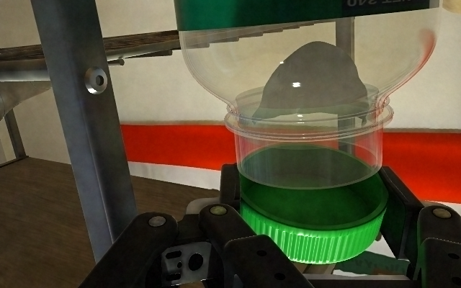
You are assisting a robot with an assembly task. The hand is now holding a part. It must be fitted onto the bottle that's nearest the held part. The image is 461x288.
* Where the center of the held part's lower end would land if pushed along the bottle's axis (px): [307, 150]
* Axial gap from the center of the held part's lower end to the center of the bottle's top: 11.9 mm
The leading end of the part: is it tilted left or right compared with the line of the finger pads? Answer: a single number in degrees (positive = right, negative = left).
0
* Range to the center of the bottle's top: 14.3 cm
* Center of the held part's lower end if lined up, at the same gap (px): [308, 190]
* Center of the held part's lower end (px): [308, 179]
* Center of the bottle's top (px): [306, 160]
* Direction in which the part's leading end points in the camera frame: [0.01, -0.88, -0.48]
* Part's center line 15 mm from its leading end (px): [305, 209]
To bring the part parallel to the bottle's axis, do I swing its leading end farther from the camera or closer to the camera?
Farther
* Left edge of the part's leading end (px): [233, 172]
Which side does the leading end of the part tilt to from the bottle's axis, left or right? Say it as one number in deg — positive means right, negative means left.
+8
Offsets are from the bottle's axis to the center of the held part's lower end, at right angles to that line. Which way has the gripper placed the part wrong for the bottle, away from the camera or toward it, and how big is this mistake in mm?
Away from the camera, 10.6 mm.
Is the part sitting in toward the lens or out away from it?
out
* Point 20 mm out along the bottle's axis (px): [308, 210]
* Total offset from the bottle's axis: 10.6 mm
